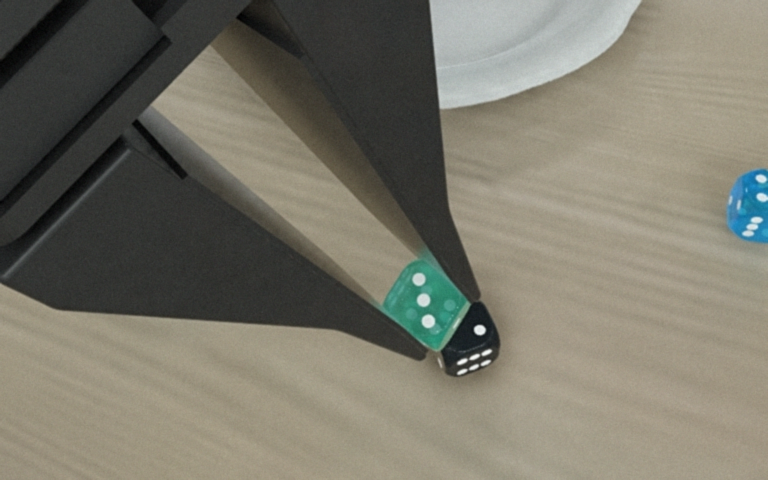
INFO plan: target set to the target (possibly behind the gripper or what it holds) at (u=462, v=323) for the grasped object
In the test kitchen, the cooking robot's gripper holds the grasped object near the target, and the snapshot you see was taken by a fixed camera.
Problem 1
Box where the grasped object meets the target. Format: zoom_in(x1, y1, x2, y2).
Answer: zoom_in(310, 230, 530, 450)
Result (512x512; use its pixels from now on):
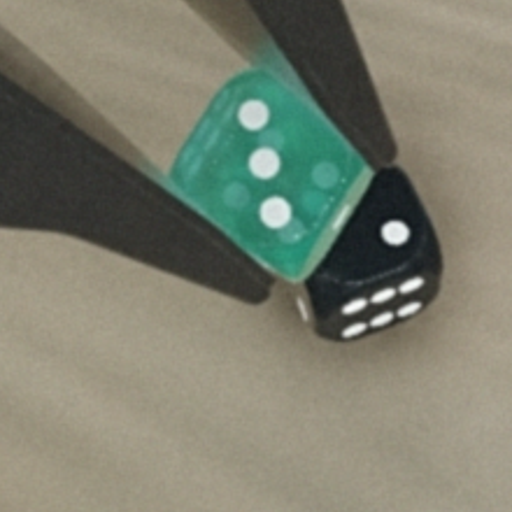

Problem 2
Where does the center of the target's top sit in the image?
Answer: (355, 217)

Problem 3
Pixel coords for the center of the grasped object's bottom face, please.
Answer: (280, 185)

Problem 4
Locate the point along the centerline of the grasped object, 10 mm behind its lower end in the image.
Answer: (269, 170)

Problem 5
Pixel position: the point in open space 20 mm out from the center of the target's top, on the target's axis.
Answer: (356, 115)

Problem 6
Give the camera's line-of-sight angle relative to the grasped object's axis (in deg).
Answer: 9.3 deg

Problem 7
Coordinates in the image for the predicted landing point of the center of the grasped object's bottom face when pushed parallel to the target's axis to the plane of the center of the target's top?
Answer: (284, 237)

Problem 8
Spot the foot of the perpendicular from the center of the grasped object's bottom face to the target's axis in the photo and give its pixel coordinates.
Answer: (355, 164)

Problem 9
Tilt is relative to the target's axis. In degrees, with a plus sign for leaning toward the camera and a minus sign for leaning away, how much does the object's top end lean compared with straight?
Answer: +19.8°

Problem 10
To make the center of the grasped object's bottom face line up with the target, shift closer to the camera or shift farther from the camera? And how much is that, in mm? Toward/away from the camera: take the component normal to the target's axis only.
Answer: Farther, 2.0 mm

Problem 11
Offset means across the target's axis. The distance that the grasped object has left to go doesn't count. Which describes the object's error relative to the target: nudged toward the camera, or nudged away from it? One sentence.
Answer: It's nudged toward the camera.

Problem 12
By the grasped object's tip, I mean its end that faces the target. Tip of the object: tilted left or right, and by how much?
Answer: Right by 4.0°

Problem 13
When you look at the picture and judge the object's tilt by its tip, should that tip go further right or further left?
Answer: The tip should go further left.
